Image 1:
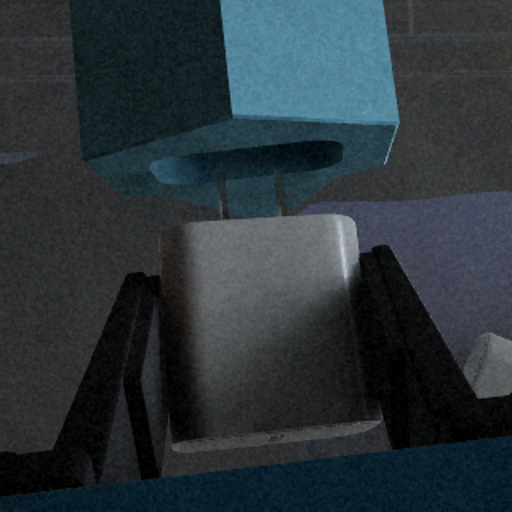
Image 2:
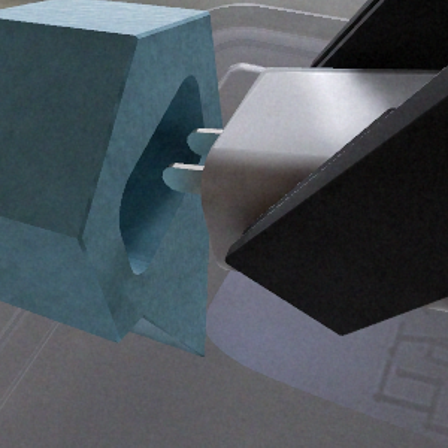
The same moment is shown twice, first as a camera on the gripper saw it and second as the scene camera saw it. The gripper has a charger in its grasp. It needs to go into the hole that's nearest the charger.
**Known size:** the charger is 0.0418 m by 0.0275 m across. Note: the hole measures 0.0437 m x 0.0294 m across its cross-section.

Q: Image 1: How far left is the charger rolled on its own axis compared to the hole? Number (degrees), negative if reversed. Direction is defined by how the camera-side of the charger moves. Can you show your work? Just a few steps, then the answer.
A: Across its leading end, its midline runs from [217, 172] to [280, 169]
Matched to the hole, that would run from [217, 174] to [280, 167]
So it's rolled about 10° right
So: -10

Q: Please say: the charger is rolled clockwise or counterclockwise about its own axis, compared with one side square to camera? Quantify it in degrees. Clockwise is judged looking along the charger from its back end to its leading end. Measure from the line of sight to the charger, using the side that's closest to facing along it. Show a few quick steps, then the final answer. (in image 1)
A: Across its leading end, its midline runs from [217, 172] to [280, 169]
Square to the camera, that would run from [217, 174] to [280, 168]
So it's rolled about 7° clockwise
So: Clockwise, 7 degrees

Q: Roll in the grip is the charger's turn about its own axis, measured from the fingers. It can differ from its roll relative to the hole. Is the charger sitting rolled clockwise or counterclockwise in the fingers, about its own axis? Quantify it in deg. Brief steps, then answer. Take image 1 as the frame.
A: Across its leading end, its midline runs from [217, 172] to [280, 169]
Square in the fingers, that would run from [217, 174] to [280, 167]
So it's rolled about 8° clockwise
So: Clockwise, 8 degrees

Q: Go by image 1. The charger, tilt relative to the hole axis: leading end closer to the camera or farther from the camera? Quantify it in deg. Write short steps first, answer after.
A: If it were straight, the charger would be seen about 77° from end-on
It's seen about 68° from end-on
Its back end leans 77 - 68 = 9° closer to the camera, so its leading end points farther from the camera
So: Farther, 9 degrees

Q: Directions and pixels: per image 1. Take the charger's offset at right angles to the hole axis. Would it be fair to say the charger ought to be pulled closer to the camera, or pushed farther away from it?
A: pushed

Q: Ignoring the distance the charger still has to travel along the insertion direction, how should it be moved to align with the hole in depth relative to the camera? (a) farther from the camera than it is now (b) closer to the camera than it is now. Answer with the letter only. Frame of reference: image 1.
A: a

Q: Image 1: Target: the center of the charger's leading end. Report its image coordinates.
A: [249, 171]

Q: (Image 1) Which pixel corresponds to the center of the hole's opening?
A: [248, 163]

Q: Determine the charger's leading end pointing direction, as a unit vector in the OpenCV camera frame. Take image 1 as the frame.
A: [-0.12, -0.94, 0.31]

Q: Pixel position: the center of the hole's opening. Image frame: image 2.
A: [166, 173]

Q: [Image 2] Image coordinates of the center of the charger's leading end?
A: [176, 158]

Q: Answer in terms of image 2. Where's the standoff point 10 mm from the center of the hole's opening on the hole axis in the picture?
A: [209, 183]

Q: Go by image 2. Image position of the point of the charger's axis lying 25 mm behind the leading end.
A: [292, 169]

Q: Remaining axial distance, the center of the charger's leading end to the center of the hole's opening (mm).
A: 3.0 mm

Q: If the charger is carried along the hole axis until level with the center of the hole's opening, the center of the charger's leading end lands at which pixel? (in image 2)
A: [163, 155]

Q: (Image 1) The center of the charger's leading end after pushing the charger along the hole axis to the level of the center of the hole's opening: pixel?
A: [247, 158]
